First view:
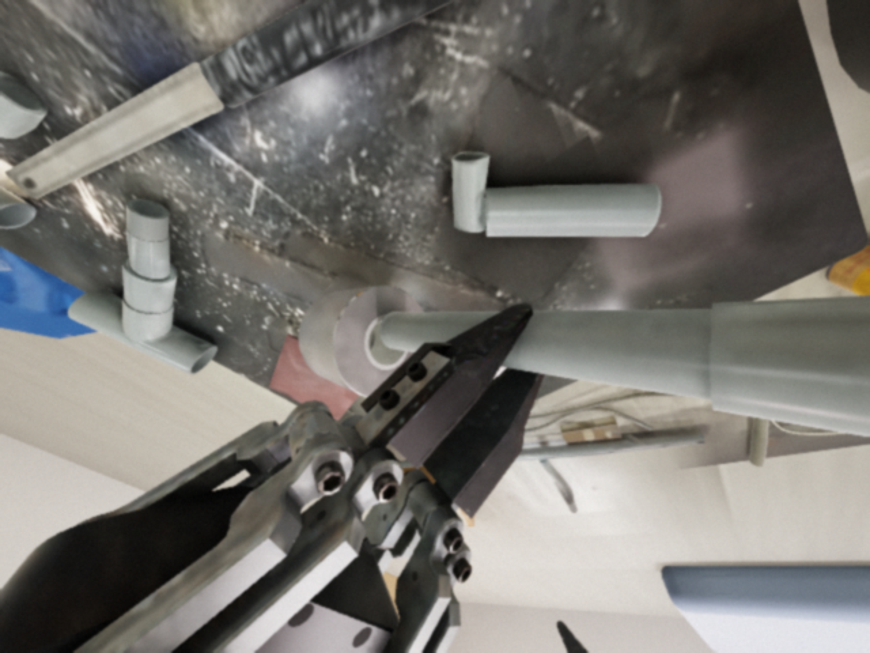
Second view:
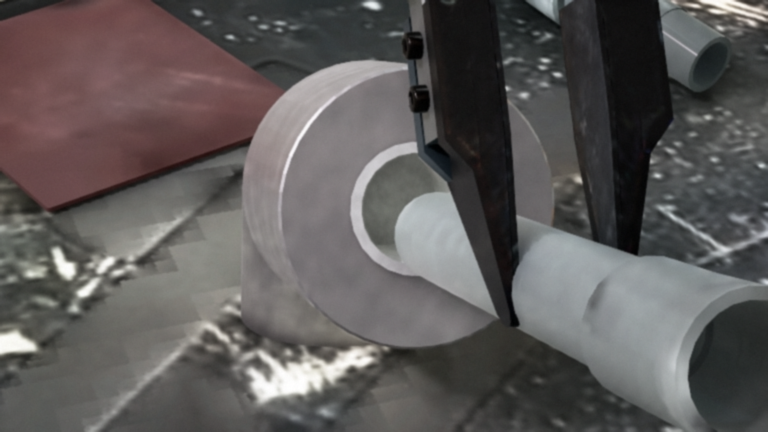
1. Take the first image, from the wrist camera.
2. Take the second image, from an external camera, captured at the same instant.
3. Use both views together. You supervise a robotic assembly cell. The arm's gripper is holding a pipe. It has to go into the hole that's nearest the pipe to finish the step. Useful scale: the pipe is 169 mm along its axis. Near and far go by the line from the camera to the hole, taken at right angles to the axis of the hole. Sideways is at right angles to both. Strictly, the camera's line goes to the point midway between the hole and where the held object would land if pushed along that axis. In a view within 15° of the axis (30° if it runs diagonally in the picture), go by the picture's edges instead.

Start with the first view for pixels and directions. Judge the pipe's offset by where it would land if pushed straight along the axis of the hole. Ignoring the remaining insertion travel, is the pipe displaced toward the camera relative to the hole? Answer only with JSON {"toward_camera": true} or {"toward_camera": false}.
{"toward_camera": false}
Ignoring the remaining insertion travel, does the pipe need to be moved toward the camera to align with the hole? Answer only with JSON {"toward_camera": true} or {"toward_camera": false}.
{"toward_camera": true}
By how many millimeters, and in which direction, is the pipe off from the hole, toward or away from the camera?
1 mm away from the camera
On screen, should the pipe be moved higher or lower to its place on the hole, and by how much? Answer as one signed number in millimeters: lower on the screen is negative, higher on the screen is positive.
-7 mm
